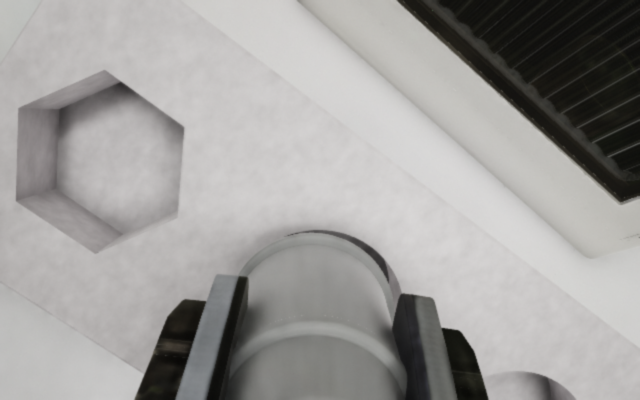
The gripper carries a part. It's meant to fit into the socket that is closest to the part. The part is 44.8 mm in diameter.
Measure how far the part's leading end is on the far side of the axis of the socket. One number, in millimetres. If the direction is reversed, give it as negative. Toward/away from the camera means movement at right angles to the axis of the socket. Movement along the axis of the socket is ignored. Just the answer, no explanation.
-3.3

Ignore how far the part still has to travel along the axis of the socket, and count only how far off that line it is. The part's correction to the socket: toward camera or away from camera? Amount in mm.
Away from camera, 3.3 mm.

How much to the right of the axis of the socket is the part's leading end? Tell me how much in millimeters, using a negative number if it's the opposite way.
-1.9

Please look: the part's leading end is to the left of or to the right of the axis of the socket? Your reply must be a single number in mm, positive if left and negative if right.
+1.9

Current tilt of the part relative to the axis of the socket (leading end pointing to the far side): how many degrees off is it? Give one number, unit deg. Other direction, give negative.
+0.3

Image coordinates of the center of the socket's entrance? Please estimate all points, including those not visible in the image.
[317, 315]

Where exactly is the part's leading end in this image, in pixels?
[310, 311]

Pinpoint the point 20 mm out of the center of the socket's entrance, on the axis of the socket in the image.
[321, 345]

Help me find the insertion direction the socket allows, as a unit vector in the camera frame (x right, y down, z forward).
[-0.05, -0.16, 0.99]

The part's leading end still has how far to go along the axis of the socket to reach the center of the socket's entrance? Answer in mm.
5.4 mm

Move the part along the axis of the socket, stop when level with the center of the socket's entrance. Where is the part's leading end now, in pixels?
[310, 304]

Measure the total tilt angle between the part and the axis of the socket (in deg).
0.9
